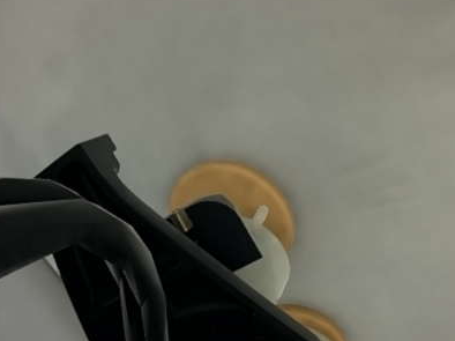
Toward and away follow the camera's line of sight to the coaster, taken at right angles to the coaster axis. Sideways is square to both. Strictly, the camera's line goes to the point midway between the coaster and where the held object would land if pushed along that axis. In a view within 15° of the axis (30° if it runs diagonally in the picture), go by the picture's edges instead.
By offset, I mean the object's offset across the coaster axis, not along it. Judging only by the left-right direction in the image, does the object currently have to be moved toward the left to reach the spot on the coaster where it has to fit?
Yes
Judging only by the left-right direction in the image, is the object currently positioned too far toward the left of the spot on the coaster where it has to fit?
No
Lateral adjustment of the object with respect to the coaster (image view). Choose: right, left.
Left
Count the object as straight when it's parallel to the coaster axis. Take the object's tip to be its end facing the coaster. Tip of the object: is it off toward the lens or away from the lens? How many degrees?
Away from the lens, 1.7°
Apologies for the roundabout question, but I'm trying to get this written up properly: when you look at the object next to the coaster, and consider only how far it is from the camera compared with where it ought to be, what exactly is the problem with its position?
It's too far from the camera
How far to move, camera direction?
1.4 mm toward the camera.
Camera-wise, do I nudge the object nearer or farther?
nearer
